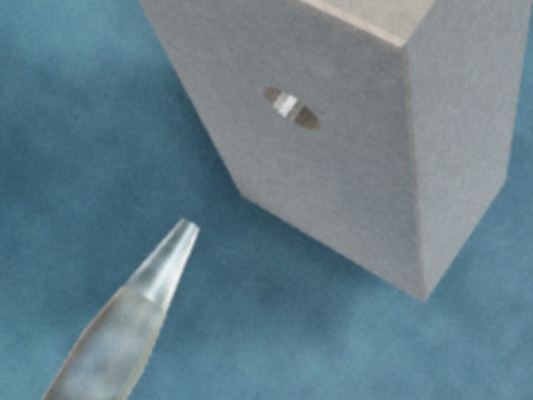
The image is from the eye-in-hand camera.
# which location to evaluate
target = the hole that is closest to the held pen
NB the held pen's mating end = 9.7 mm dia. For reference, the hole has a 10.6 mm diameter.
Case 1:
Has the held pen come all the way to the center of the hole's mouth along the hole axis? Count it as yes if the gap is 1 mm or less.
no

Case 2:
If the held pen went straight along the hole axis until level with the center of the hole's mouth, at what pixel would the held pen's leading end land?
(288, 85)

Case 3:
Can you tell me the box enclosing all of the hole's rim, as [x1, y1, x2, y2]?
[262, 86, 321, 130]

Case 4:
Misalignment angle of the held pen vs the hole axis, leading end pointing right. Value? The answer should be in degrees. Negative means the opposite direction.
-4

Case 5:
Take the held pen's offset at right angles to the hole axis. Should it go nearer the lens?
No

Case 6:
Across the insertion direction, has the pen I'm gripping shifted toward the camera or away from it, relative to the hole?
It has shifted toward the camera.

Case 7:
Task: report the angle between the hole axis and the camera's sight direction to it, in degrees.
73 deg

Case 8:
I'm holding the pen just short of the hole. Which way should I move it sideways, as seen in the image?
Right.

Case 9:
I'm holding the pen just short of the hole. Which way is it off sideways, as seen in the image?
Left.

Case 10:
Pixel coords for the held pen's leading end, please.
(190, 224)

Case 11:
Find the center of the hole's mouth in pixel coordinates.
(291, 109)

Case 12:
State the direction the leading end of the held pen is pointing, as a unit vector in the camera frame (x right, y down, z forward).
[0.51, -0.84, 0.19]

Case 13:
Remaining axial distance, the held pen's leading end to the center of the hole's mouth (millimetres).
24.6 mm

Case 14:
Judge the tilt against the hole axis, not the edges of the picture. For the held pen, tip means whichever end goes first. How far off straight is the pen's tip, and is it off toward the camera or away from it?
4°, away from the camera

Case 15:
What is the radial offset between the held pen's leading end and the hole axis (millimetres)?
8.8 mm
